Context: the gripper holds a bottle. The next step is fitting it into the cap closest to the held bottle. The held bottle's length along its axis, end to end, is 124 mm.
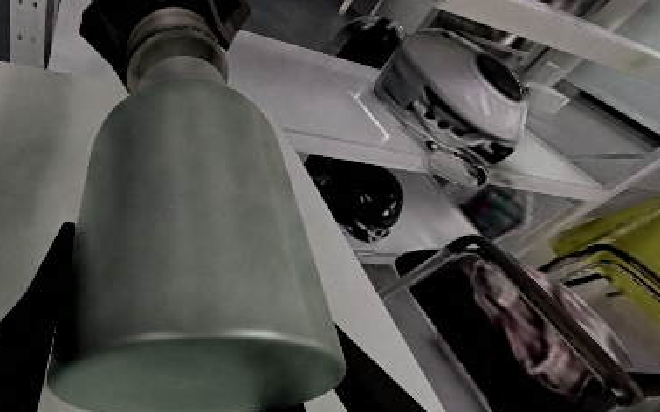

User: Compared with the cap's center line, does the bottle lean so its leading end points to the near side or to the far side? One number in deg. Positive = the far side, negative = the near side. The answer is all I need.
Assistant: -2

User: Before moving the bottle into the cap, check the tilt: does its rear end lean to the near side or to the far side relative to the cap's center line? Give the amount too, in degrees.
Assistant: far side, 2 deg

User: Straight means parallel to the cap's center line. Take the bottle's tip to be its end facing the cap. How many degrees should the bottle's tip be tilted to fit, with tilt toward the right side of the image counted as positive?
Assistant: -6°

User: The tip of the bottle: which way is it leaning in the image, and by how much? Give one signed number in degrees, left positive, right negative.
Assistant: -6°

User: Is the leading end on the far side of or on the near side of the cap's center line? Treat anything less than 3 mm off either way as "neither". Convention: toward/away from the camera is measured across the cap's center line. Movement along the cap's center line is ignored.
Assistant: neither

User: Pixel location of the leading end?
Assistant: (182, 96)

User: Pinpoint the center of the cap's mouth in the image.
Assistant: (178, 79)

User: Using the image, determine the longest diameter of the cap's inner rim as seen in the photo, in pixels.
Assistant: 93 px

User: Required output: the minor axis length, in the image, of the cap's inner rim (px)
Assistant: 83 px

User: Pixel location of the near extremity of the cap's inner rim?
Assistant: (168, 34)

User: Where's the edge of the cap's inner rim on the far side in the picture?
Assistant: (186, 117)

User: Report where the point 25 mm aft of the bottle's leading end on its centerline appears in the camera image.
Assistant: (183, 131)

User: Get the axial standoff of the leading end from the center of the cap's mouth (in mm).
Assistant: 16.3 mm

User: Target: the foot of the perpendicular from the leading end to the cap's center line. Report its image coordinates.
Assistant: (182, 97)

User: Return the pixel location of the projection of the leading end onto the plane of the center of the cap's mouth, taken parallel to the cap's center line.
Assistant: (178, 79)

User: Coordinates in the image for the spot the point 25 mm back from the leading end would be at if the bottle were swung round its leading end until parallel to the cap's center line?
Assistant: (189, 128)
